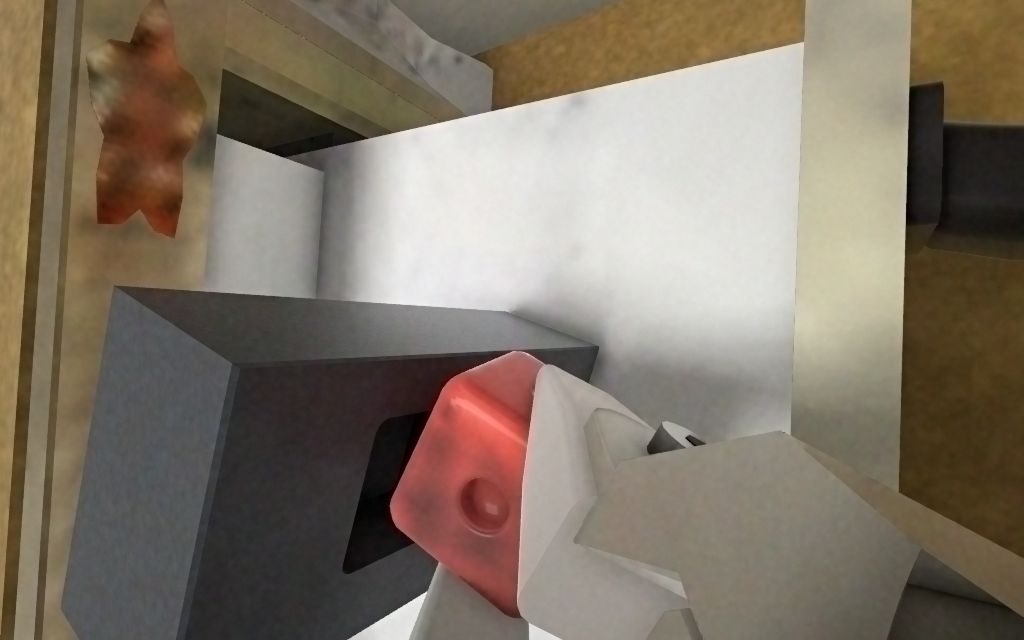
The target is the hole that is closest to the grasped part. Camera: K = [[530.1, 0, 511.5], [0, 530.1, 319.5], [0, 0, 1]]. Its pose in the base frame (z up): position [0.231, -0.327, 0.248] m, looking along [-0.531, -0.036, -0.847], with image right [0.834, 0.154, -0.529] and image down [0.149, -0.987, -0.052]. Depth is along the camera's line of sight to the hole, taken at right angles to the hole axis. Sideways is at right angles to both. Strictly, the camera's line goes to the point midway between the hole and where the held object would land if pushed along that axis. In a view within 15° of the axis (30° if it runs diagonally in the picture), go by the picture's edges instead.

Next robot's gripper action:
Swing the grasped part's tail end 5° up in the image and 16° toward the camera, pivoting on its leading end. Turn it 3° clockwise, as seen from its tail end. Shift the grasped part 13.9 mm down in the image and 10.0 mm away from the camera. Then guide it straight in.

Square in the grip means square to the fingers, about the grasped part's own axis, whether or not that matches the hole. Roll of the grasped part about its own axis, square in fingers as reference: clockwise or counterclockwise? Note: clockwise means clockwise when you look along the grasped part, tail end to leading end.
Counterclockwise

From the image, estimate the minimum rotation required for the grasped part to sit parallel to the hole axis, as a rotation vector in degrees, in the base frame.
[-2, -12, 12]

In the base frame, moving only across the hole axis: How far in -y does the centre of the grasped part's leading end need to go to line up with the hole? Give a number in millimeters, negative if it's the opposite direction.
16.7

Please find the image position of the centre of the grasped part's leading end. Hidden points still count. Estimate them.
[454, 423]

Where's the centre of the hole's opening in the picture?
[419, 480]

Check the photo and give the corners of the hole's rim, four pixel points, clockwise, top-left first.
[379, 419], [484, 400], [449, 526], [339, 579]

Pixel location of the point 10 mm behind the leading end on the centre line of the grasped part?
[493, 450]

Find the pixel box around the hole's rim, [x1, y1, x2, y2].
[339, 400, 484, 579]

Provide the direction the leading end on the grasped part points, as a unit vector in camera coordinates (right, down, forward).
[-0.82, -0.50, 0.29]

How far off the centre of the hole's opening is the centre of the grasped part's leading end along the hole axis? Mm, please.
6.4 mm

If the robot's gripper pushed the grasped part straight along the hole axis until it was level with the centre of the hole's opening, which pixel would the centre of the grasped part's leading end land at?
[431, 410]

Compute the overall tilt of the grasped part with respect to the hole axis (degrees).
17°
